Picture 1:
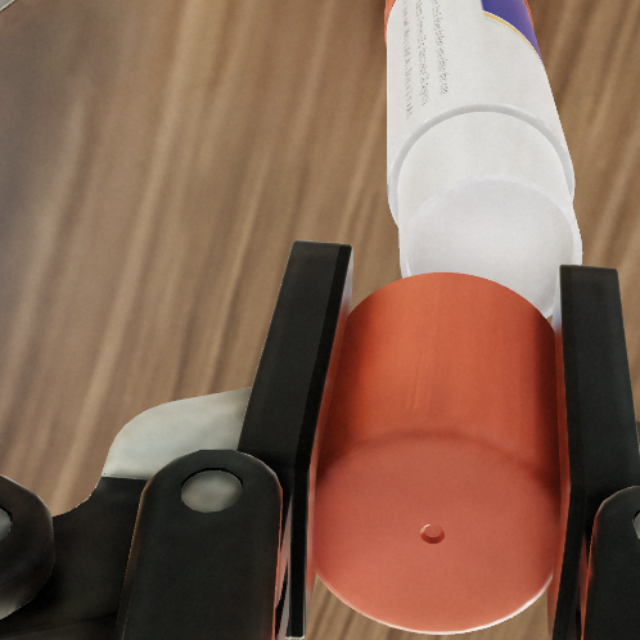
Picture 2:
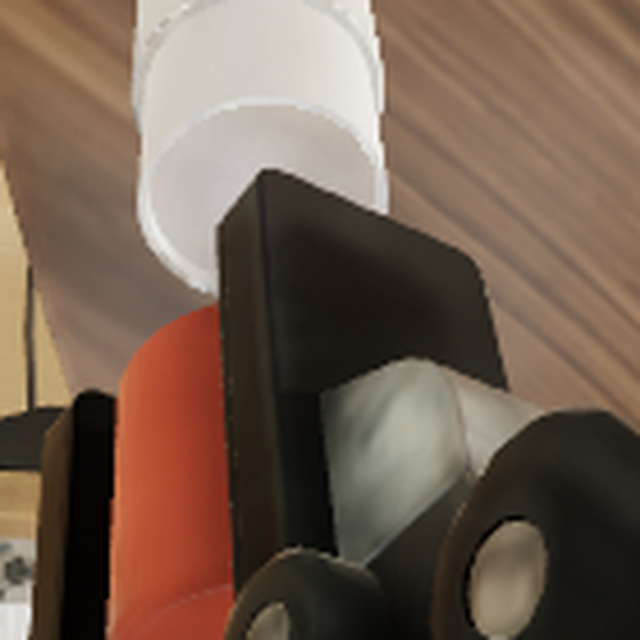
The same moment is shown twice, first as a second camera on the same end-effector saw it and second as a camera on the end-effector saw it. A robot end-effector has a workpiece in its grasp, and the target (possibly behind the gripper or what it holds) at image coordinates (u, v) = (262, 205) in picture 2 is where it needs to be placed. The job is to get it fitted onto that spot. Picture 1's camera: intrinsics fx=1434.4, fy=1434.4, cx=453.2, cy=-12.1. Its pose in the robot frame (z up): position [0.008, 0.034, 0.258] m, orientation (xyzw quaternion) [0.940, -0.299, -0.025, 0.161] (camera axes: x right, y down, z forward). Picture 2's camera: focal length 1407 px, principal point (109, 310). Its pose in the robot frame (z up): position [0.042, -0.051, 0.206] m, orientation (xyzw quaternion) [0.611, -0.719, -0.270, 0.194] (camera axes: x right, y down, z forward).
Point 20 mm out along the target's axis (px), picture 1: (504, 345)
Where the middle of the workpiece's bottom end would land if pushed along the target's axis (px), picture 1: (441, 285)
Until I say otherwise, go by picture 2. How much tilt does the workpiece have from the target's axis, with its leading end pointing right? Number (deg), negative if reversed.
1
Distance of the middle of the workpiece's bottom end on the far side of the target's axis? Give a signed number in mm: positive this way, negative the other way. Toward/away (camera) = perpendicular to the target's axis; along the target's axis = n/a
7.4
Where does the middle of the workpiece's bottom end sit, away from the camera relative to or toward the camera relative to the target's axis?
Away
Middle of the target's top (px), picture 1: (491, 257)
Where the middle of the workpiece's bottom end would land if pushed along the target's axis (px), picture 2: (266, 268)
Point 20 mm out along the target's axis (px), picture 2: (270, 344)
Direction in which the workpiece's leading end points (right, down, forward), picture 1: [0.06, -0.37, 0.93]
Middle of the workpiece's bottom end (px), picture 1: (448, 371)
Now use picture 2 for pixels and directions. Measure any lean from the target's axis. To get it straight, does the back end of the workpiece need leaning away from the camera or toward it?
Toward the camera
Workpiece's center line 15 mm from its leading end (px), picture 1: (439, 460)
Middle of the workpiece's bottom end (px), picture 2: (274, 402)
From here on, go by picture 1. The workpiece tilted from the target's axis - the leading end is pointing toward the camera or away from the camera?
Toward
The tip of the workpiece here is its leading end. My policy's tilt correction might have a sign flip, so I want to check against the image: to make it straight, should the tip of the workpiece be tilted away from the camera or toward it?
The tip should be tilted away from the camera.
